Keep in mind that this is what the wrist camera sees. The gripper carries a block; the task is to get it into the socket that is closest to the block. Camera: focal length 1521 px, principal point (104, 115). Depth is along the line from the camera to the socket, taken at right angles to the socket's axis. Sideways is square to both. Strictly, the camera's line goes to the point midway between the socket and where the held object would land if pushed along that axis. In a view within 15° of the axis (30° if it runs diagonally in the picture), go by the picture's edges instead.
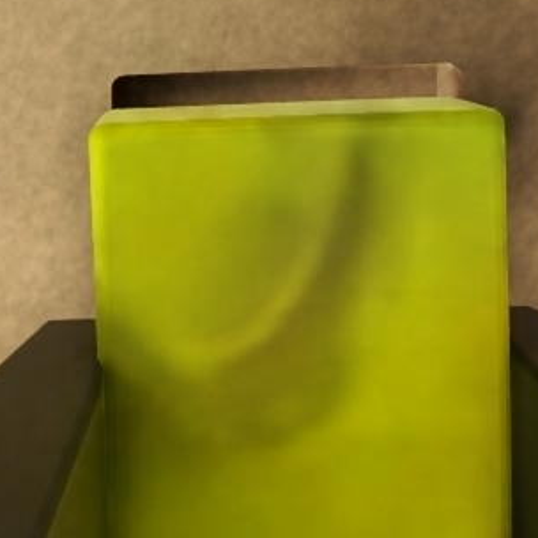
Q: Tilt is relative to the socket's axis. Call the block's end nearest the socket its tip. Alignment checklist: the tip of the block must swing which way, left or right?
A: right

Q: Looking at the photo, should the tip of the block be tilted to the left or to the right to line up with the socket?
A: To the right.

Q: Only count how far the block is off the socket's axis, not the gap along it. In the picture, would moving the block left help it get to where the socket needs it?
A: No

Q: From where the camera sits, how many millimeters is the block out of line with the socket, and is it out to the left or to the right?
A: 2 mm, to the left

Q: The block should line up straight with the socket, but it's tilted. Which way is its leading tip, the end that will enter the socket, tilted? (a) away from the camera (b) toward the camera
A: a
